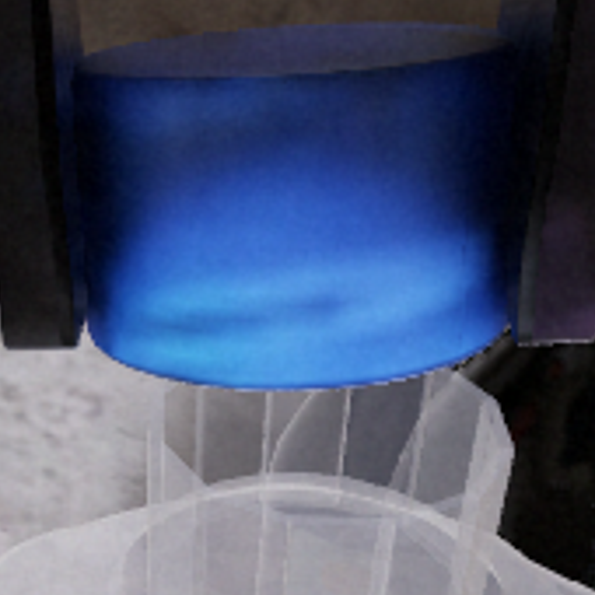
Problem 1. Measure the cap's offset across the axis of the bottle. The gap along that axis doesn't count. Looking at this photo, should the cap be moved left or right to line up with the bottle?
It should be moved right.
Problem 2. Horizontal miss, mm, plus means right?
-4.1 mm
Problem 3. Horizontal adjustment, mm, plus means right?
4.1 mm
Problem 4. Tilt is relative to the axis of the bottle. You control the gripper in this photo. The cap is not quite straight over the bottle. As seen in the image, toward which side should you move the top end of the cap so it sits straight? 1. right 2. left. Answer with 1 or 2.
1
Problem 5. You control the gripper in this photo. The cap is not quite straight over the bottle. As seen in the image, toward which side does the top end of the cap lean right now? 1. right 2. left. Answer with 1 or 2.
2
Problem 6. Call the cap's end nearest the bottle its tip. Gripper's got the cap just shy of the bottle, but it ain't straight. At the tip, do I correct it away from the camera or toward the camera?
Away
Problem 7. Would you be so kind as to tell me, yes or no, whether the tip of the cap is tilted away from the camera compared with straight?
No
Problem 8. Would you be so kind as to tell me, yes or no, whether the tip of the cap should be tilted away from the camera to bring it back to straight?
Yes
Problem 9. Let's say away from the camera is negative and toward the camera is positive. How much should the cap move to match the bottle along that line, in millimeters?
+6.6 mm
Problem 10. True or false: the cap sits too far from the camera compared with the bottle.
True
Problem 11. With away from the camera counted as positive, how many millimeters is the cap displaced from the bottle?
6.6 mm
